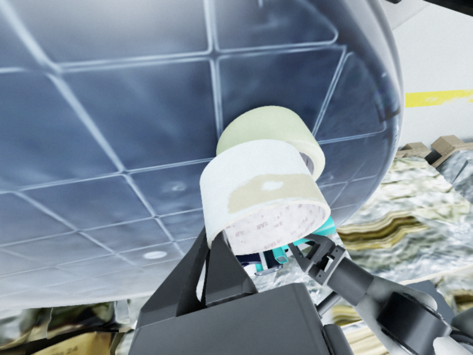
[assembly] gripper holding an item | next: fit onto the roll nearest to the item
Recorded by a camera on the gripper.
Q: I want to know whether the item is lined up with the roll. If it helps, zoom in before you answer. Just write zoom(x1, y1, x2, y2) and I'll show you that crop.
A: zoom(100, 50, 390, 340)
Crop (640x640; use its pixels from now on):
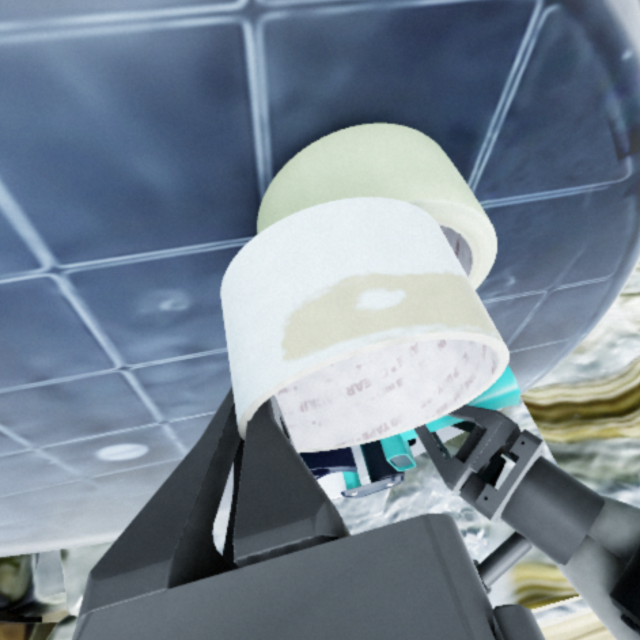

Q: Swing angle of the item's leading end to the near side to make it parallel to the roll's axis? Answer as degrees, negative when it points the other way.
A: -1

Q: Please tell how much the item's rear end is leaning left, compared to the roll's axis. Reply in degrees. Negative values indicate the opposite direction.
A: 0

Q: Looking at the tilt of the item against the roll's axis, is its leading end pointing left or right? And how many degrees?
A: 0°

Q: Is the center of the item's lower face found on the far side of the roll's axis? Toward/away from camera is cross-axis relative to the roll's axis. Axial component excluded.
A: No

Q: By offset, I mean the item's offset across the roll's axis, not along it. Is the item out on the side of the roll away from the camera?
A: No

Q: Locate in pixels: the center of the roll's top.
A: [386, 288]

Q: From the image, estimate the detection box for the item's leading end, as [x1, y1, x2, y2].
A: [221, 196, 444, 340]

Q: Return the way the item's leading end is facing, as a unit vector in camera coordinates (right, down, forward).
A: [-0.21, -0.79, 0.58]

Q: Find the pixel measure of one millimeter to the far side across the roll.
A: 1.2

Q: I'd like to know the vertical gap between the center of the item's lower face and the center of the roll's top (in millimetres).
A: 5.1 mm

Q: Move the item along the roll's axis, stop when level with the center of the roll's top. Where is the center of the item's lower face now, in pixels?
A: [331, 272]

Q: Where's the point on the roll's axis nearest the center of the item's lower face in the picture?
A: [390, 298]
